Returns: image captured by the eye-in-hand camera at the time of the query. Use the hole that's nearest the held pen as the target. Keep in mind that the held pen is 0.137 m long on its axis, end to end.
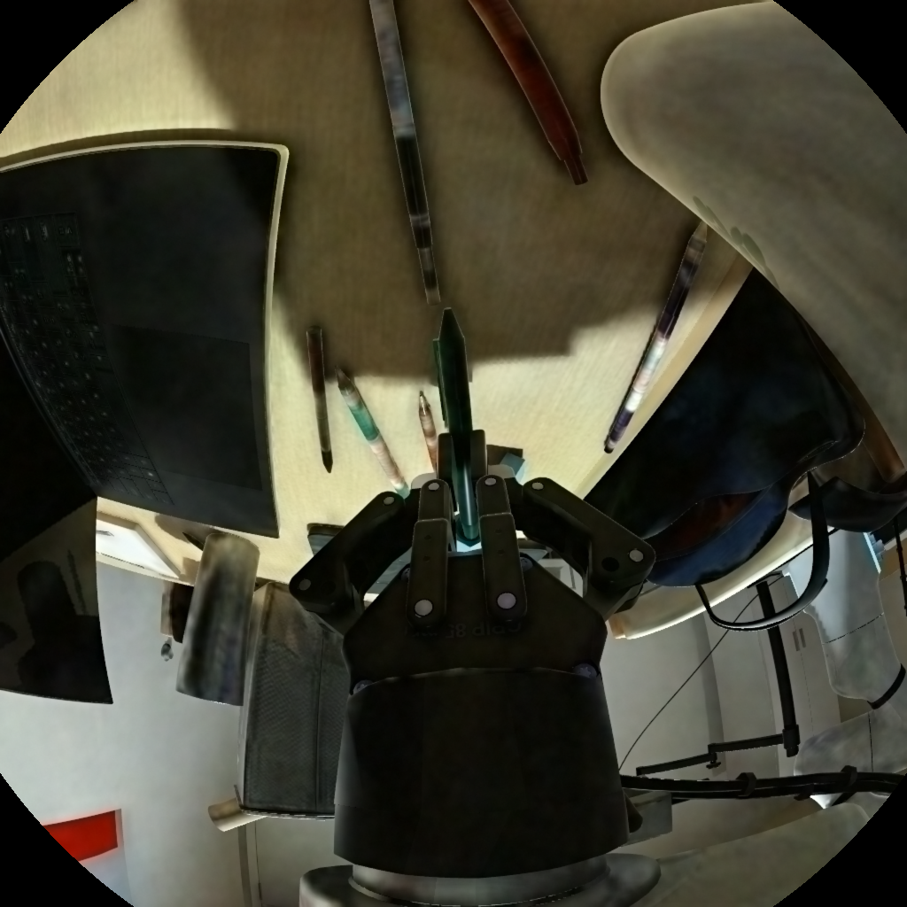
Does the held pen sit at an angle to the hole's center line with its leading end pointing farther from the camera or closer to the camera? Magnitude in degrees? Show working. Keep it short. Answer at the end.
Leading end at [471, 533]
50 mm back along its center line: [465, 470]
If it were straight, that would be at [466, 492]
The difference has a component of 23.8 px farther from the camera
At about 1.61 px/mm, that's 23.8 / 1.61 = 14.8 mm
Its tail end leans asin(14.8 / 50) = 17° that way, so its leading end points closer to the camera
Final answer: closer, 17 degrees
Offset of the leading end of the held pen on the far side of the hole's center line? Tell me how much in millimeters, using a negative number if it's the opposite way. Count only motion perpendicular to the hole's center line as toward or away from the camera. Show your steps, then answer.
Leading end at [471, 533], hole at [470, 526]
Gap along the axis ≈ 2.6 mm
Pushed straight in, it lands at [471, 535]
Its miss has a component of 8.8 px closer to the camera
Scale that way ≈ 1.43 px/mm
Offset = 8.8 / 1.43 = 6.2 mm
Final answer: -6.2
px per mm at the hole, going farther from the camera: 1.4
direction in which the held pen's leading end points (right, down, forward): [0.10, 0.81, 0.58]
